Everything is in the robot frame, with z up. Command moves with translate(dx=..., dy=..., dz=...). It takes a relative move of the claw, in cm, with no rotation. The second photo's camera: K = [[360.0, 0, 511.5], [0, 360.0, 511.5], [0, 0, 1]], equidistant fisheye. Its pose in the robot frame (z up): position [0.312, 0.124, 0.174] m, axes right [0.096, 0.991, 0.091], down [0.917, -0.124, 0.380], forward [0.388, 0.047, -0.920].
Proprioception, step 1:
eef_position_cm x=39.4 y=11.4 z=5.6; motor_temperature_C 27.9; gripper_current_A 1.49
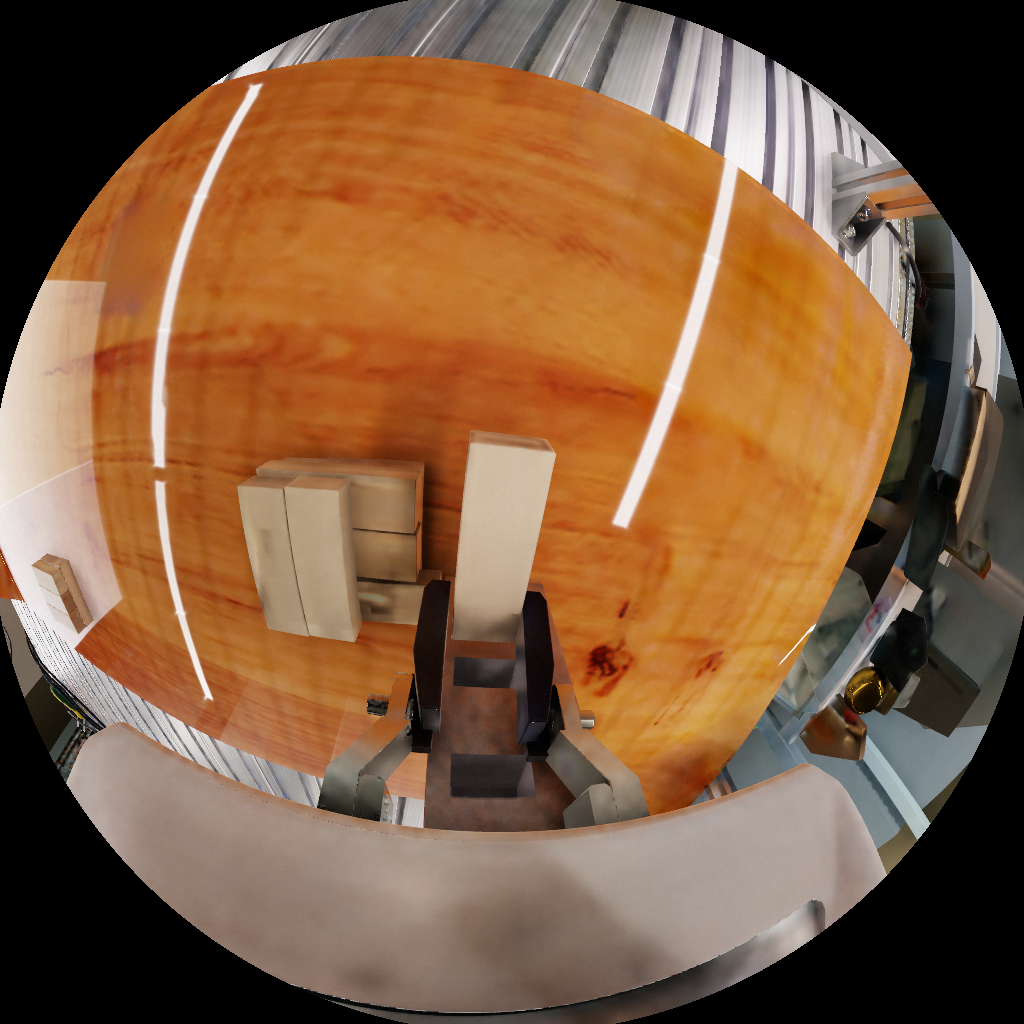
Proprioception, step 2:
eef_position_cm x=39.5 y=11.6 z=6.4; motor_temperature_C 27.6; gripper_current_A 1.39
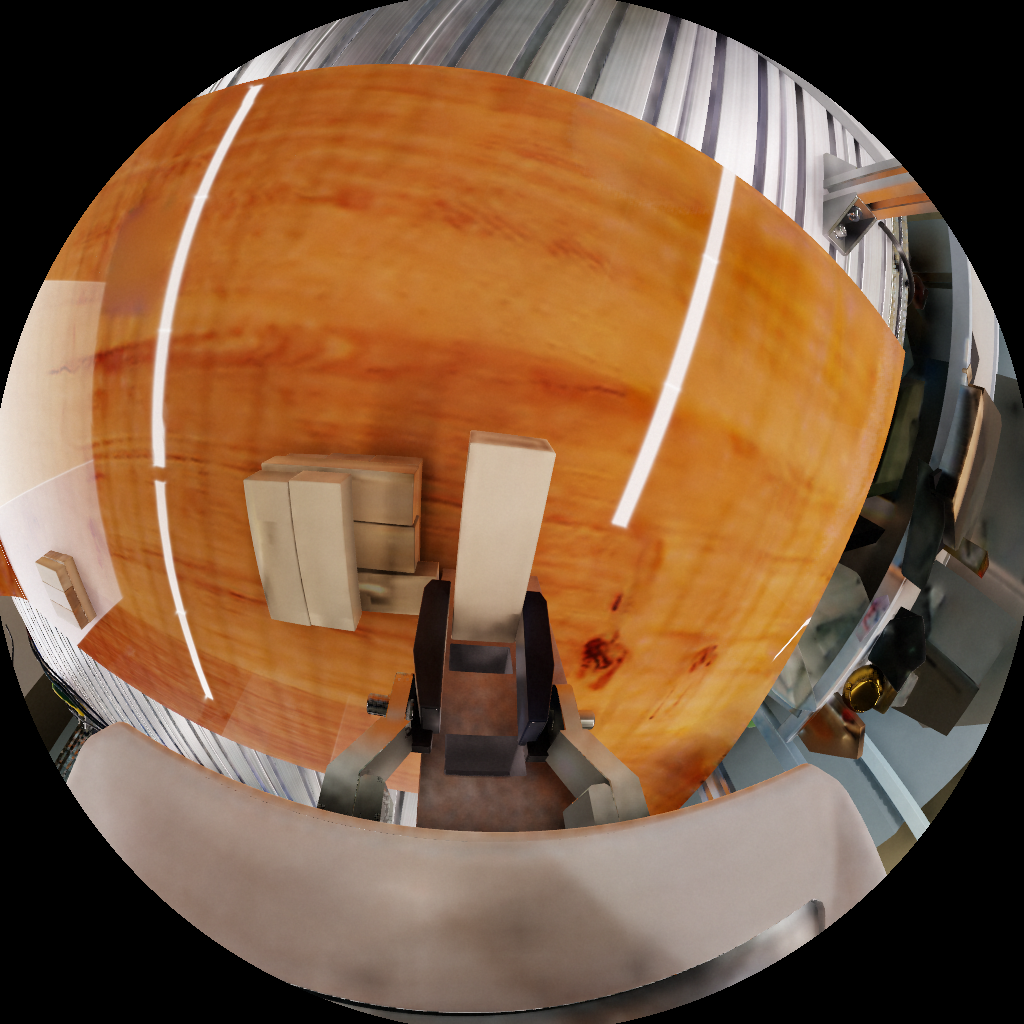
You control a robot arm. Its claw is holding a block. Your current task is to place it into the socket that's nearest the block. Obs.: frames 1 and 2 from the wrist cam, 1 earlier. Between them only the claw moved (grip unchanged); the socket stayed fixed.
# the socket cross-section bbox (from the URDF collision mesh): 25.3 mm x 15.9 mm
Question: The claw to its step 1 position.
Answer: translate(dx=-0.1, dy=-0.2, dz=-0.8)

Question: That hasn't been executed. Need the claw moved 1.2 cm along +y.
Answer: translate(dx=0.0, dy=1.2, dz=0.0)
